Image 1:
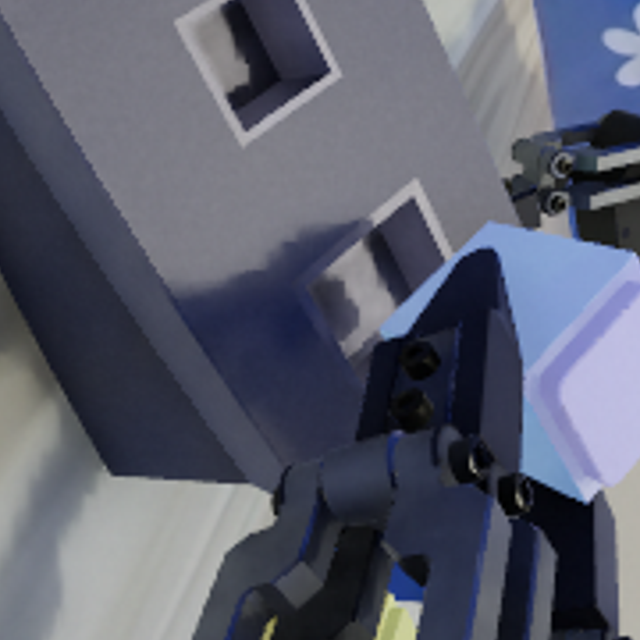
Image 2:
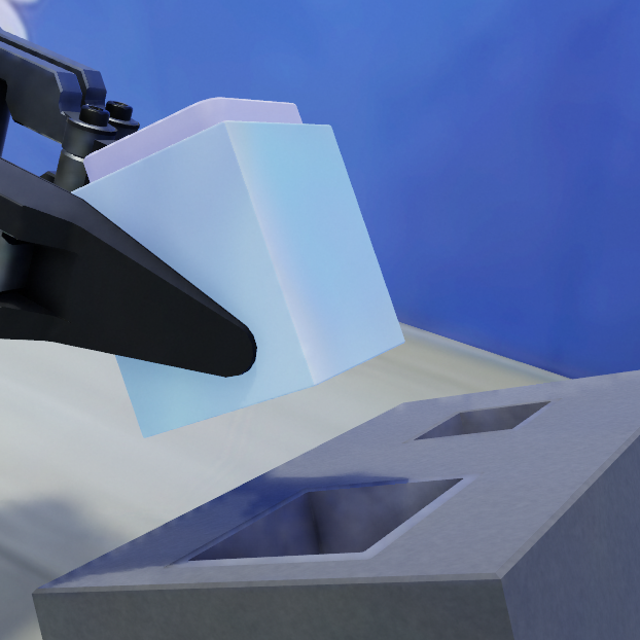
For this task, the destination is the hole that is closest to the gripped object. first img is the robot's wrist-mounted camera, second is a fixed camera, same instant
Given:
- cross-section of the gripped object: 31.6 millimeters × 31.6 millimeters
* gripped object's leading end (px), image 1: (470, 331)
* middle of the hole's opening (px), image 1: (394, 301)
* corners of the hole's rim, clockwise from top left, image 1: (305, 287), (413, 194), (471, 315), (376, 409)
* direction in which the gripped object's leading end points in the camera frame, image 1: [-0.65, -0.26, 0.72]
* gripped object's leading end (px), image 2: (281, 388)
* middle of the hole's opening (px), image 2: (331, 517)
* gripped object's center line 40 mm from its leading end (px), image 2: (199, 148)
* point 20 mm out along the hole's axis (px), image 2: (303, 397)
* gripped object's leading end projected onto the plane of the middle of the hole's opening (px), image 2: (313, 526)
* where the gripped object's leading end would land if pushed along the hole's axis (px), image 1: (398, 318)
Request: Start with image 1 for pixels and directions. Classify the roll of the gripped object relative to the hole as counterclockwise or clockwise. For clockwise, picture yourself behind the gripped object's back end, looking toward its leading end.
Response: counterclockwise
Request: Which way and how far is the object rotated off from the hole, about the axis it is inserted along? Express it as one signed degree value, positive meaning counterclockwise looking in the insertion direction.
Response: +5.3°
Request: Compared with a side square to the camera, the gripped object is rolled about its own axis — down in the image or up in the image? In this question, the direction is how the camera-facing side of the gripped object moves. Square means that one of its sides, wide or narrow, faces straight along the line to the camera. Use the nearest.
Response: up
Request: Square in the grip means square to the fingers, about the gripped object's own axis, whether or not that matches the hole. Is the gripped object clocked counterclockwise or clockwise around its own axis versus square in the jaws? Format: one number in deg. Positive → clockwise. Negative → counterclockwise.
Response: 0.7
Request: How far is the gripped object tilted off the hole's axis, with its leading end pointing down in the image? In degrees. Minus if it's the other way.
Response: -5.6
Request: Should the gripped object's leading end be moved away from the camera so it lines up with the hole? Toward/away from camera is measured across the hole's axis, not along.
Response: no
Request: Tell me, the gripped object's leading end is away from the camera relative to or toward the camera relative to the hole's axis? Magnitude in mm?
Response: away, 2 mm
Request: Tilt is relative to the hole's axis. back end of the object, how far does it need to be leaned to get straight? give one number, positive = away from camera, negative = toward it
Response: +3.2°
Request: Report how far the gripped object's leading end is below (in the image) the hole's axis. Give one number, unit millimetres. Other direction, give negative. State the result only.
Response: 3
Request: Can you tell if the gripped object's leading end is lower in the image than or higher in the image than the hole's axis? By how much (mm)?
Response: lower, 3 mm
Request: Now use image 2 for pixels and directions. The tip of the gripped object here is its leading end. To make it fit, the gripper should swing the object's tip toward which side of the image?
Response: Left
